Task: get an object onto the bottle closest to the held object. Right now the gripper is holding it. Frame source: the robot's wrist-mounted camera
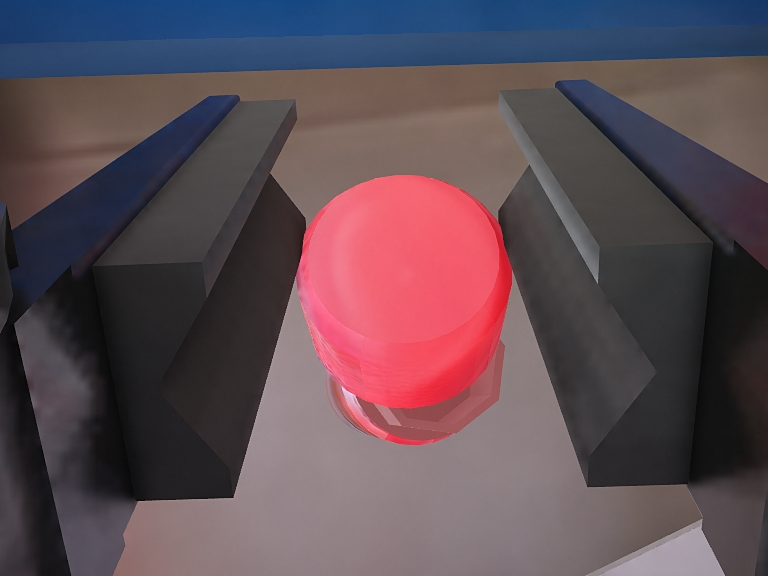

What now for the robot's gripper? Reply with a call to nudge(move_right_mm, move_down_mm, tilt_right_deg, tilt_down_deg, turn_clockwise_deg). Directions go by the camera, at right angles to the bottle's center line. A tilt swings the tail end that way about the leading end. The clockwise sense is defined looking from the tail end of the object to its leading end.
nudge(7.4, 6.1, 8, 18, 0)
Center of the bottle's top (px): (437, 363)
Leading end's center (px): (405, 317)
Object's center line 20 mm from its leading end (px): (403, 252)
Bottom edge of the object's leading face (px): (405, 409)
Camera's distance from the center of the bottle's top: 14.6 cm
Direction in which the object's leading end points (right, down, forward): [0.04, 0.45, 0.89]

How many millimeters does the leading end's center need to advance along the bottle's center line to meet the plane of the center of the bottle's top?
Can't tell exactly from nearly end-on: probably 4 to 19 mm. A look from the side would help.
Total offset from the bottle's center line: 9.6 mm
